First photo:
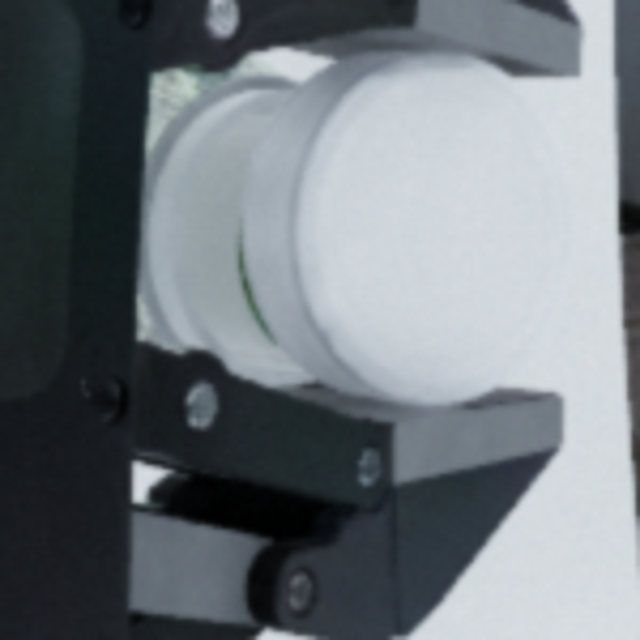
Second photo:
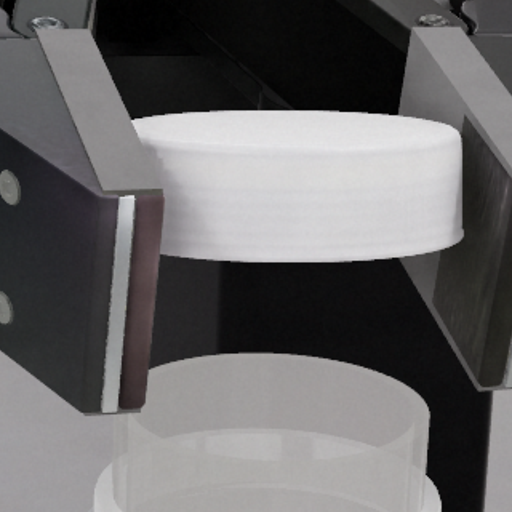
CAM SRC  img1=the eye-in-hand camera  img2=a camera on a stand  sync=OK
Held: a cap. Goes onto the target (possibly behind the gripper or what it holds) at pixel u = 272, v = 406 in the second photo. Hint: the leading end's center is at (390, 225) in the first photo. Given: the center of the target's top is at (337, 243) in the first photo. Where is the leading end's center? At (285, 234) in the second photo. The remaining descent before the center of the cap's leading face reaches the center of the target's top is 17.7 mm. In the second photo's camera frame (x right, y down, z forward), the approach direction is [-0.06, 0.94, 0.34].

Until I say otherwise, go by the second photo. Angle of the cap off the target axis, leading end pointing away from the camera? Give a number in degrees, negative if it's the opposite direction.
-8.1

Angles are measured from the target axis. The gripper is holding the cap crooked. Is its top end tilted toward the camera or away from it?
away

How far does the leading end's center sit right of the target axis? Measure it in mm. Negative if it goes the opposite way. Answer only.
0.6

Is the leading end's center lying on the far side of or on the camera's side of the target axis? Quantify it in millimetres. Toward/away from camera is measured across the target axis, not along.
far side, 7.1 mm

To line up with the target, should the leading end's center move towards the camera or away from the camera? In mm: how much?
towards, 7.1 mm

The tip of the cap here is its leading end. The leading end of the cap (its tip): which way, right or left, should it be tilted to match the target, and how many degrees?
Left, 2.4°
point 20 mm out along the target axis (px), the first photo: (442, 252)
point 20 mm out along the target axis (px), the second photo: (280, 232)
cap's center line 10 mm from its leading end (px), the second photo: (286, 144)
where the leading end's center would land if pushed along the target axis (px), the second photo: (279, 384)
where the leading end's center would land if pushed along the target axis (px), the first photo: (298, 218)
